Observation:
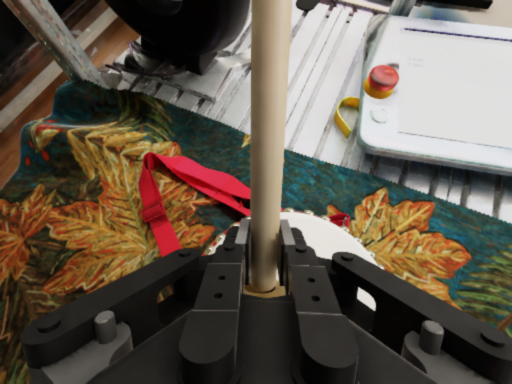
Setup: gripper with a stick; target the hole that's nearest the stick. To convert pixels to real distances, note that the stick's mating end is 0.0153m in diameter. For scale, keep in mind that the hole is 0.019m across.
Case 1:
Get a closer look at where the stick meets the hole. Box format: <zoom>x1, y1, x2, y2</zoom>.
<zoom>200, 200, 330, 330</zoom>
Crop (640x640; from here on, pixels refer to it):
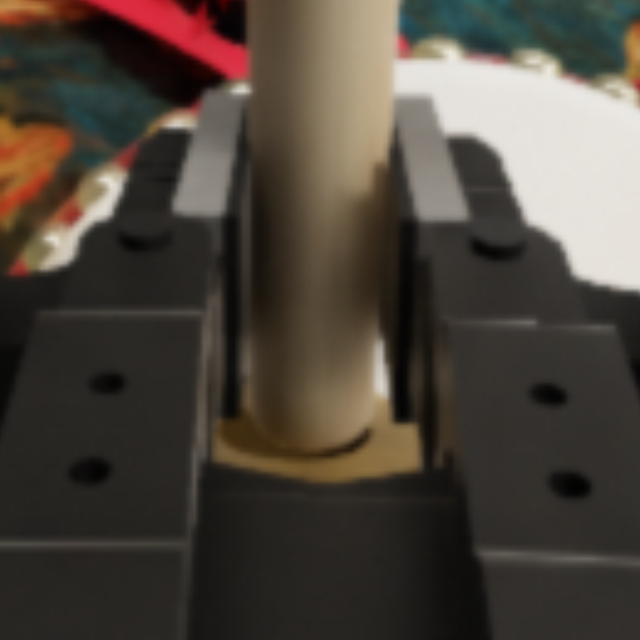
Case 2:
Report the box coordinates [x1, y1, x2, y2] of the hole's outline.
[215, 401, 371, 460]
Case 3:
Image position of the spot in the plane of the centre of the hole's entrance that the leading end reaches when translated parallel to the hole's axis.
(310, 441)
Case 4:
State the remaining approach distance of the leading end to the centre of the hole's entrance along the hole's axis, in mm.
3.5 mm
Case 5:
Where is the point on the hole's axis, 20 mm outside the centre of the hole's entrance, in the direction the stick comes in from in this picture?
(296, 266)
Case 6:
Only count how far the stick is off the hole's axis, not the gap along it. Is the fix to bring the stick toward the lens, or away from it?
Away from the lens, 3.6 mm.
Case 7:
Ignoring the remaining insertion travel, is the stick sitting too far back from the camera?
No.
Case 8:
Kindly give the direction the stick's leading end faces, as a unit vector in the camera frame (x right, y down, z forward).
[-0.02, 0.94, 0.35]
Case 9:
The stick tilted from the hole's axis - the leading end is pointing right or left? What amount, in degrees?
left, 1°
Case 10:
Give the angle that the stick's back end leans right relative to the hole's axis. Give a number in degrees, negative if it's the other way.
1
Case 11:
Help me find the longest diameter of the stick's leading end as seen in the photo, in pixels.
126 px
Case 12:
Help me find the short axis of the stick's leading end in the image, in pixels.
85 px
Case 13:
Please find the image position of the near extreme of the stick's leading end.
(310, 457)
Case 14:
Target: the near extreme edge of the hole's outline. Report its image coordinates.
(292, 460)
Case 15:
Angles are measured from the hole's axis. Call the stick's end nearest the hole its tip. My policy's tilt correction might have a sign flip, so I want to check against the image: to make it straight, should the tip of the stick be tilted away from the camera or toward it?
The tip should be tilted toward the camera.
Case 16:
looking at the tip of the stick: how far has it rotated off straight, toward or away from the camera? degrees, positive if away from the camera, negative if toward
+20°
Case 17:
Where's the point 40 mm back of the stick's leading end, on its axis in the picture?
(320, 112)
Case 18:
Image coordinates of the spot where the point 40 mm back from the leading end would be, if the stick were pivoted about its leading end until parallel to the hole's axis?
(315, 77)
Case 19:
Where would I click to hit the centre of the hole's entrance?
(293, 429)
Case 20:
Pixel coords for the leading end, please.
(310, 412)
